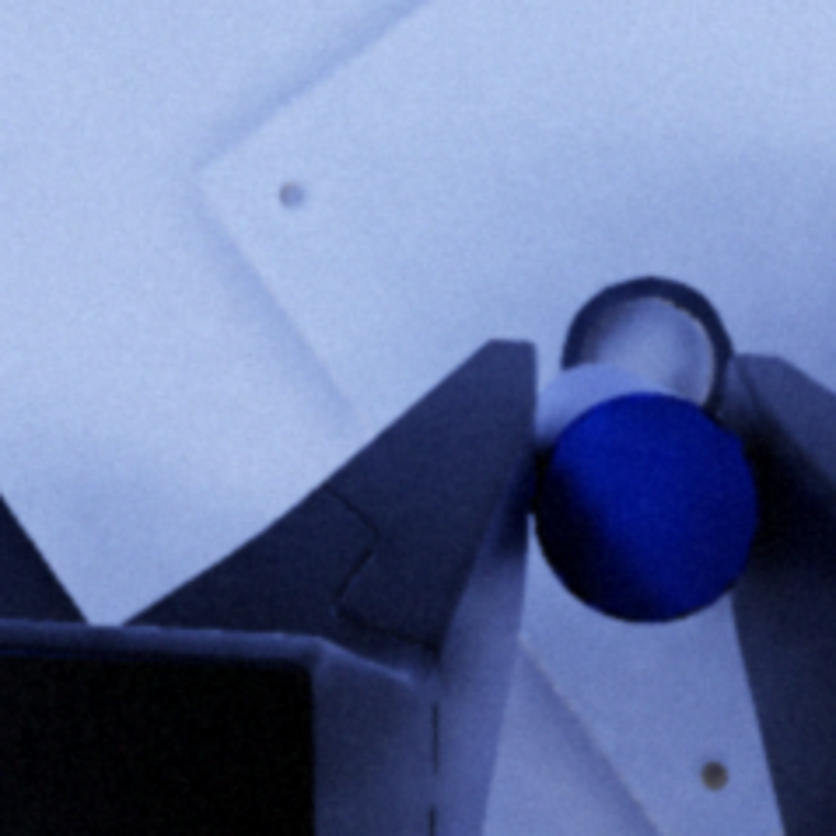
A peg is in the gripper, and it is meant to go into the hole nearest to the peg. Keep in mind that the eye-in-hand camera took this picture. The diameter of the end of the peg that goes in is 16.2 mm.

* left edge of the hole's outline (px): [579, 364]
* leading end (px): [598, 438]
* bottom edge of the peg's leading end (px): [599, 514]
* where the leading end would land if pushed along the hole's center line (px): [595, 422]

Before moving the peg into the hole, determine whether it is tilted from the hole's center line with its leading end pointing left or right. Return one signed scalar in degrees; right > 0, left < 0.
-3
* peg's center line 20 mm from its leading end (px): [613, 459]

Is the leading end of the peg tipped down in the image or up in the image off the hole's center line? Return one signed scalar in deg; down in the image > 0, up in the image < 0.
-1

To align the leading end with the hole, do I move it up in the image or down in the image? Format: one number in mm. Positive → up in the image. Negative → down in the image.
7

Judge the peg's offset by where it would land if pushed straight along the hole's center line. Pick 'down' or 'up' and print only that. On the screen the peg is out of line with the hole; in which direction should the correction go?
up
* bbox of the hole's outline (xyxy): [579, 297, 714, 432]

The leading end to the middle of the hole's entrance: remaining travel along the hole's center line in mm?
Can't tell exactly when looking along the axis: probably 10 to 28 mm. A side view would settle it.

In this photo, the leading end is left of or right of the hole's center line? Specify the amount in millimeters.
7 mm left
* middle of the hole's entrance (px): [647, 364]
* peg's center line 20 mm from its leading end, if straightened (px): [602, 455]
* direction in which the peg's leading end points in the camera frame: [0.00, 0.05, 1.00]
